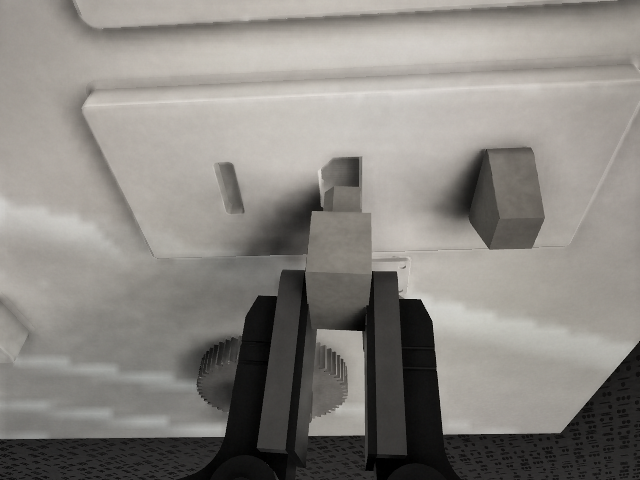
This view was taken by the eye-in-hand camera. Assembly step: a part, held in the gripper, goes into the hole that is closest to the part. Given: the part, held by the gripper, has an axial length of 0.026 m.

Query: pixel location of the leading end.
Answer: (342, 211)
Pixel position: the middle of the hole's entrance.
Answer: (340, 188)
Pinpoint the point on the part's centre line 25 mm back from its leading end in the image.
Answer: (338, 300)
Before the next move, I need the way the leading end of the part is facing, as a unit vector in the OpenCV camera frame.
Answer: [0.06, -0.76, 0.65]
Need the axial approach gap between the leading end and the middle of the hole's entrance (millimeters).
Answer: 5.8 mm
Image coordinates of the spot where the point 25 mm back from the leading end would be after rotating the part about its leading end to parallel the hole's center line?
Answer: (344, 298)
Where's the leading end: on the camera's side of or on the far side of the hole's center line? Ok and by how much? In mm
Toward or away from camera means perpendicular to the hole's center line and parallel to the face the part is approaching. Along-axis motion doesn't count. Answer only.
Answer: far side, 2.2 mm
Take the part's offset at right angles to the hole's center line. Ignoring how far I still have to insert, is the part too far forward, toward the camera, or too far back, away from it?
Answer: It's too far back.
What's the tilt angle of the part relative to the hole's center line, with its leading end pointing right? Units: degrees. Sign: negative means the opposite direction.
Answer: +3
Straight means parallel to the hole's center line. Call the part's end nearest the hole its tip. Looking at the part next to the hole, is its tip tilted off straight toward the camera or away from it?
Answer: Its tip is tilted off toward the camera.
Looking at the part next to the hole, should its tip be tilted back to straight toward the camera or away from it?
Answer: Its tip should be tilted back away from the camera.
